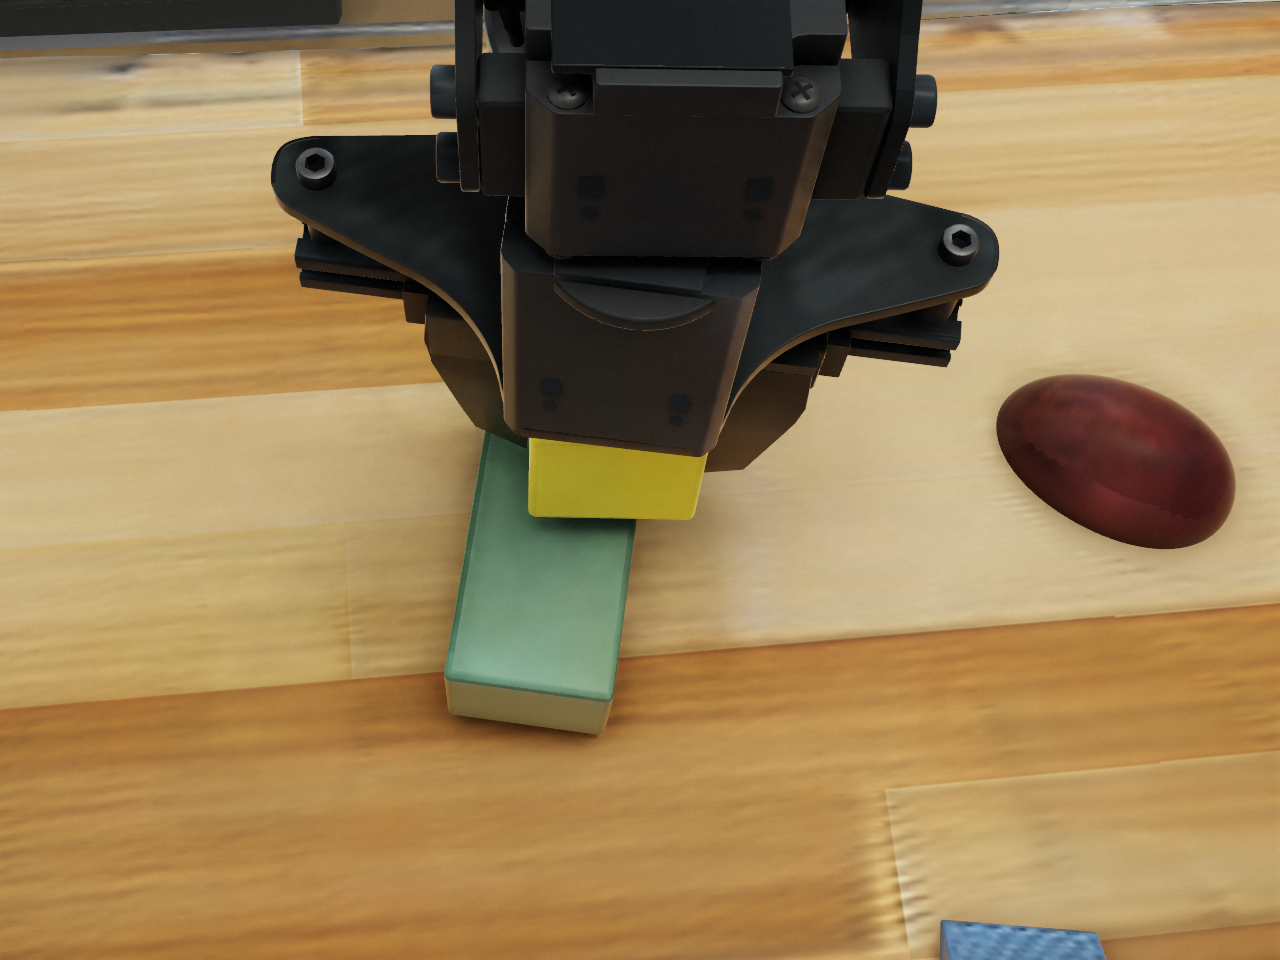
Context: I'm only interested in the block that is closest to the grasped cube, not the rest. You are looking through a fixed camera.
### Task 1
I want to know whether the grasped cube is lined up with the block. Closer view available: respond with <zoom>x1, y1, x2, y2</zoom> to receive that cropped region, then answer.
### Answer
<zoom>210, 200, 960, 950</zoom>
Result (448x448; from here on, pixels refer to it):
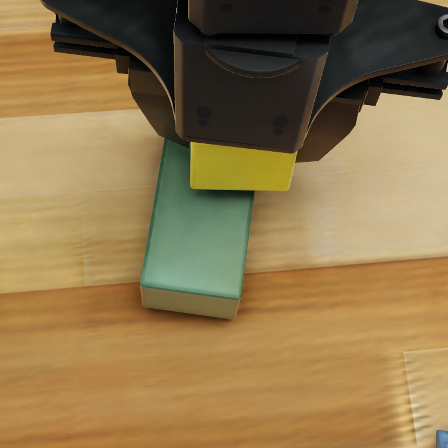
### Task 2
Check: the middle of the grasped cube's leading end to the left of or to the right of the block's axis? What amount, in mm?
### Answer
right, 8.8 mm
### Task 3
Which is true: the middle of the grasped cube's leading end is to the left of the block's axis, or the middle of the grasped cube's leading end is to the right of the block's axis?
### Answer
right
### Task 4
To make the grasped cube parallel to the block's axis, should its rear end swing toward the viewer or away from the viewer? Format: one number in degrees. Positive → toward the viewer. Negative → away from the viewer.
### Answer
8
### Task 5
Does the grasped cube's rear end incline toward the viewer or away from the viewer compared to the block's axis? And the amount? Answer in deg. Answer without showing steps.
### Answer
away, 8°
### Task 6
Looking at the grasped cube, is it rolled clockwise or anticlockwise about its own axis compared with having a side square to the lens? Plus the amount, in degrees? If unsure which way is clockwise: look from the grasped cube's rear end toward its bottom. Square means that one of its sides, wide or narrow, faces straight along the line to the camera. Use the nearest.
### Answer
anticlockwise, 6°
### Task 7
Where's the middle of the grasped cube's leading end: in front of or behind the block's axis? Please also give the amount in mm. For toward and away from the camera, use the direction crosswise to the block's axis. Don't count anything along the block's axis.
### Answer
behind, 14.2 mm
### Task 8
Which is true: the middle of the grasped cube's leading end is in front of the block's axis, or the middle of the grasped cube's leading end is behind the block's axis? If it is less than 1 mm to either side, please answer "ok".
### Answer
behind
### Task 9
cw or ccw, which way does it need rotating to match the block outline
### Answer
cw
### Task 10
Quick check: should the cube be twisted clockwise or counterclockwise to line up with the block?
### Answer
clockwise
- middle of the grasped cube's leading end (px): (239, 147)
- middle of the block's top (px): (204, 193)
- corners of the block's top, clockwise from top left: (170, 94), (266, 108), (241, 299), (138, 285)
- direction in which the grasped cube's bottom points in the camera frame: [-0.07, 0.47, 0.88]
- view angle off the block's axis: 19°
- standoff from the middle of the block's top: 4.3 mm
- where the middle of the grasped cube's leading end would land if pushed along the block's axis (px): (238, 152)
